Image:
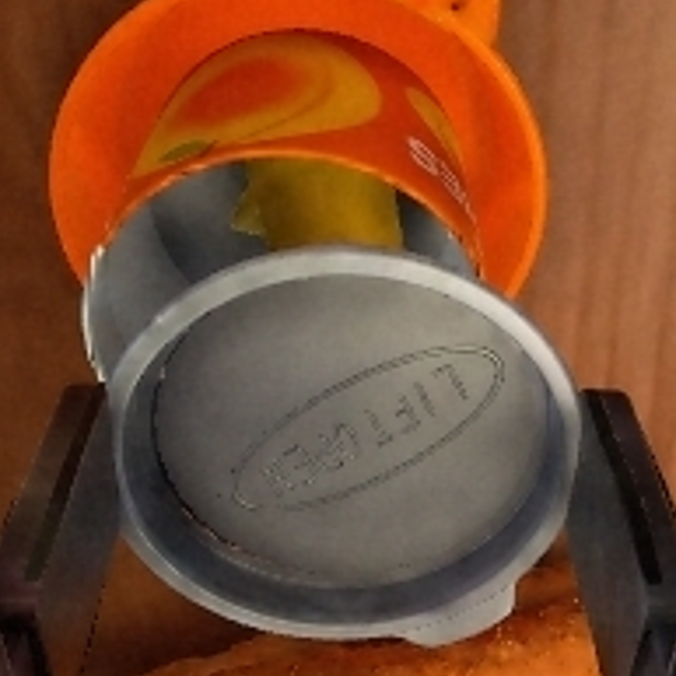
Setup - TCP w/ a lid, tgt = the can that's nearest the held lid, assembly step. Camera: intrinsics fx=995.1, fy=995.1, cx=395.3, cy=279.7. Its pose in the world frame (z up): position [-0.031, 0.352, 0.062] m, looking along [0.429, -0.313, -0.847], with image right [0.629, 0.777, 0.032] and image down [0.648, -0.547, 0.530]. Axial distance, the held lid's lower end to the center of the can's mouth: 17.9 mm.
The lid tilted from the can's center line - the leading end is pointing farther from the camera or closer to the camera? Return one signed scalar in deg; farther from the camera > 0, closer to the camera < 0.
4
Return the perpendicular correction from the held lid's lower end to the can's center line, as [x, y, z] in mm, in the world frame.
[-8.2, -4.6, 0.0]
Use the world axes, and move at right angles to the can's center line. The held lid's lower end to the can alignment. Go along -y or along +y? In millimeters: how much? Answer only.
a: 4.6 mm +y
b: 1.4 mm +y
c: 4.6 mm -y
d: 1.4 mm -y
c
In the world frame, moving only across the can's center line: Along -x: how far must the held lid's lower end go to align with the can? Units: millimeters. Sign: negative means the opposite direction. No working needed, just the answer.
8.2
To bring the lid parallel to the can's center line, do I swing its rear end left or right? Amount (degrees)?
0°
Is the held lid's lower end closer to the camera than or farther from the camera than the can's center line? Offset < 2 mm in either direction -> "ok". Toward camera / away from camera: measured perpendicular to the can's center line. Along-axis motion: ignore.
farther
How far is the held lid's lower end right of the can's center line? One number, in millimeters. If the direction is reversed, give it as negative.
9.0
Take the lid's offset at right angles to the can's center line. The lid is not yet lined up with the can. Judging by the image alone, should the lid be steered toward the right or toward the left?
Toward the left
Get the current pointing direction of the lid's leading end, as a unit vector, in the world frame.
[0.05, -0.04, -1.00]
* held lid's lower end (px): (345, 427)
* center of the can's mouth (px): (290, 336)
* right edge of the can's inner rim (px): (485, 346)
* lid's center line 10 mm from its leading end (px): (344, 472)
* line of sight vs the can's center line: 35°
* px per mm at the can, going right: 6.4
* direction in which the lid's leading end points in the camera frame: [-0.04, -0.47, 0.88]
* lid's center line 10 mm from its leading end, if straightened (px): (344, 475)
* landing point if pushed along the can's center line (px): (346, 353)
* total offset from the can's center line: 9.4 mm
